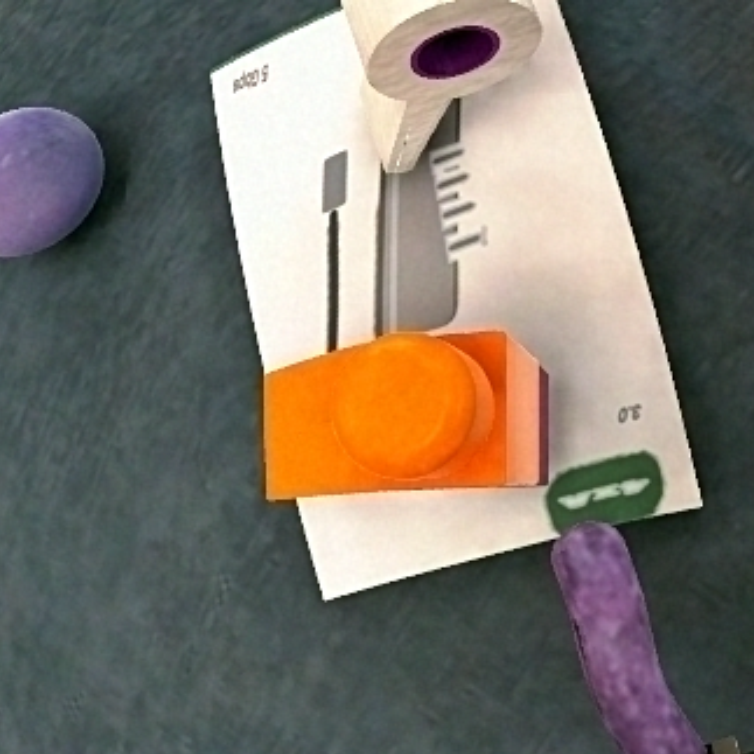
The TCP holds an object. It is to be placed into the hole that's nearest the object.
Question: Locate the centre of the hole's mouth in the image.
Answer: [455, 53]
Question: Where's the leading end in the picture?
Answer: [580, 523]
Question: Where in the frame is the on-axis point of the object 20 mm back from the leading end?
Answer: [610, 619]
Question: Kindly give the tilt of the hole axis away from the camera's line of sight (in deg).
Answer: 53
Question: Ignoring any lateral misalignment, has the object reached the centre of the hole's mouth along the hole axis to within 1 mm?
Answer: no
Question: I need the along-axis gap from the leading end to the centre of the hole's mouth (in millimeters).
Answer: 114.9
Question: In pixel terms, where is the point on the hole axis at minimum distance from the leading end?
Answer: [617, 511]
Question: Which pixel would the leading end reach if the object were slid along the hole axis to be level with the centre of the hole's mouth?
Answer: [417, 53]
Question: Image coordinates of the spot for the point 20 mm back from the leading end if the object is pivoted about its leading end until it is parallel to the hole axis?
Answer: [610, 619]
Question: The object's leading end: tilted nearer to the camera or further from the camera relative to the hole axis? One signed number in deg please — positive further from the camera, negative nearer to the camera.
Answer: -1
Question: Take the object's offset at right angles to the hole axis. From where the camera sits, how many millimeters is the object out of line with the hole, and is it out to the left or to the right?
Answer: 7.6 mm, to the left
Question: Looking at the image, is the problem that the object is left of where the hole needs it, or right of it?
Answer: It's left of it.
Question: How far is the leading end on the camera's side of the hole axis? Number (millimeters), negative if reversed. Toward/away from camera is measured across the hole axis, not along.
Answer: 5.0
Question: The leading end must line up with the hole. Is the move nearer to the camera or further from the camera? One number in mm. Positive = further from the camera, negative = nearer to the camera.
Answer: 5.0
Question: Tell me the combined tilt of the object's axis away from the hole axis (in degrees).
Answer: 1
